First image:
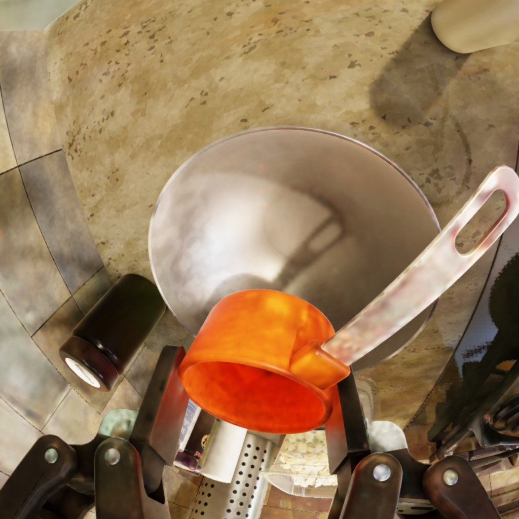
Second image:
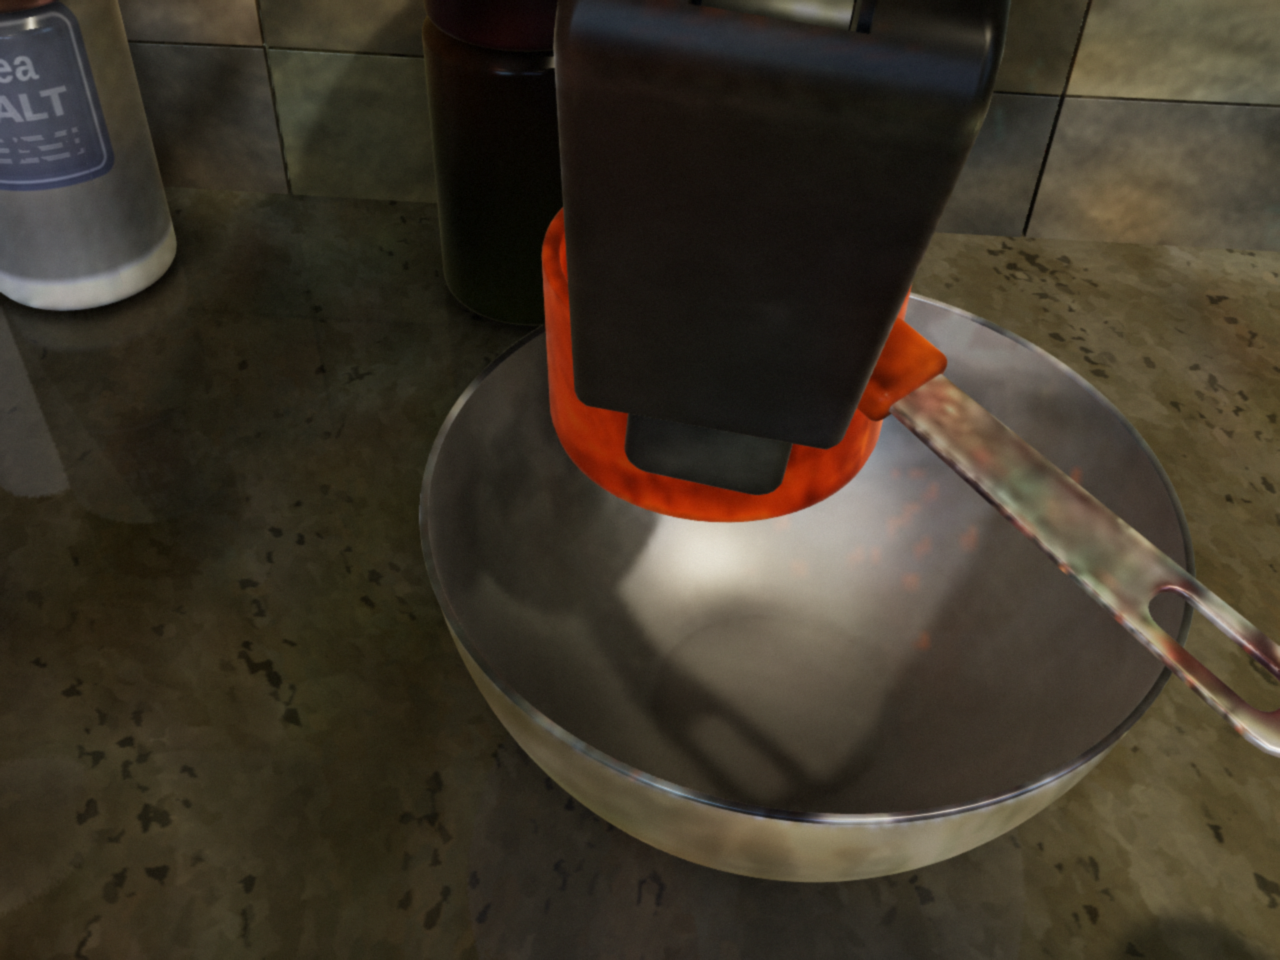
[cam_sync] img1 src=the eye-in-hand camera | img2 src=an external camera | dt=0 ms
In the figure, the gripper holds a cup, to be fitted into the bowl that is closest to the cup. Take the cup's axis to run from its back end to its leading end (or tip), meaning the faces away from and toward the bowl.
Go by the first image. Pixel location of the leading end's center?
x=272, y=334
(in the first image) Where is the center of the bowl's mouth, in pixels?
x=287, y=293
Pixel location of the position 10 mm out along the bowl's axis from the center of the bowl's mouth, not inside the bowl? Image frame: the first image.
x=282, y=311
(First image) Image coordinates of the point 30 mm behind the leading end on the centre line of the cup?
x=252, y=399
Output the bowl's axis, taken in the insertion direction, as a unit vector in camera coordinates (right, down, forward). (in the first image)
[0.23, -0.53, 0.81]
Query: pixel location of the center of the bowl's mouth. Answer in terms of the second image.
x=802, y=488
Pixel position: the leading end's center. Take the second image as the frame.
x=713, y=418
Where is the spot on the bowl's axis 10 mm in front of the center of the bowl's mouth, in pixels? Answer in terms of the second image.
x=810, y=441
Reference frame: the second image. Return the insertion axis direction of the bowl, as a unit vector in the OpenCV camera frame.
[-0.03, 0.72, 0.69]
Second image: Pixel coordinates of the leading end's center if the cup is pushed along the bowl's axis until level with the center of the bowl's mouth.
x=710, y=458
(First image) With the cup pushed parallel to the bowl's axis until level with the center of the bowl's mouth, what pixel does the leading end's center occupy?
x=276, y=320
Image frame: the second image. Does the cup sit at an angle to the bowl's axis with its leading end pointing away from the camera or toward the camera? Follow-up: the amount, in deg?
toward, 1°
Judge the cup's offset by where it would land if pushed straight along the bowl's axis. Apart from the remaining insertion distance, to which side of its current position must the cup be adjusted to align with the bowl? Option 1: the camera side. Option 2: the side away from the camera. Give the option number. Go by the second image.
1
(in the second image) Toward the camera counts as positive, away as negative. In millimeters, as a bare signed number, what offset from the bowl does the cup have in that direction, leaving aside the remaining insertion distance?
-4.3
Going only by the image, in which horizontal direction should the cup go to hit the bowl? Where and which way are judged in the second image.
Rightward
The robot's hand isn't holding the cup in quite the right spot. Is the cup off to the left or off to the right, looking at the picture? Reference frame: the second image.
It's off to the left.
